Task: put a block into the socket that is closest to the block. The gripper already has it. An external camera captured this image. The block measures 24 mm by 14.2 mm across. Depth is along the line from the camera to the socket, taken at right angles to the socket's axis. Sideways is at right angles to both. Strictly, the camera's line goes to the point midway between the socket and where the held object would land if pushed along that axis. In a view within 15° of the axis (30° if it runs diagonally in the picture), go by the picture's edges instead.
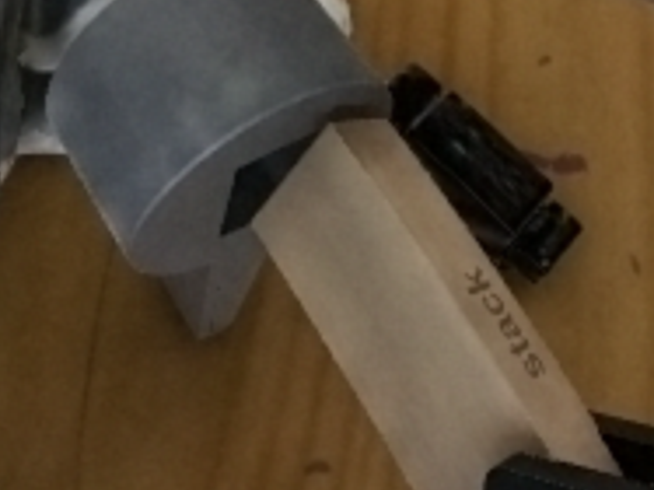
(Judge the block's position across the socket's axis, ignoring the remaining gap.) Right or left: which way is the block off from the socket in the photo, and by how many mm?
Right, 8.3 mm
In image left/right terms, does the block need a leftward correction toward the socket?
Yes
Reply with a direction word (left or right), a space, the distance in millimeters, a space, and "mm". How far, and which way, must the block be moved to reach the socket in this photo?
left 8.3 mm
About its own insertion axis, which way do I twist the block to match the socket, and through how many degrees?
Counterclockwise, through 27 degrees.
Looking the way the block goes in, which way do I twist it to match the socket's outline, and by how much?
Counterclockwise, 27°
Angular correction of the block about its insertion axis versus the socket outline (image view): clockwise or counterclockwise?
counterclockwise
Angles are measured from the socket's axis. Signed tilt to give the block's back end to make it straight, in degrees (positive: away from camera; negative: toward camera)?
+4°
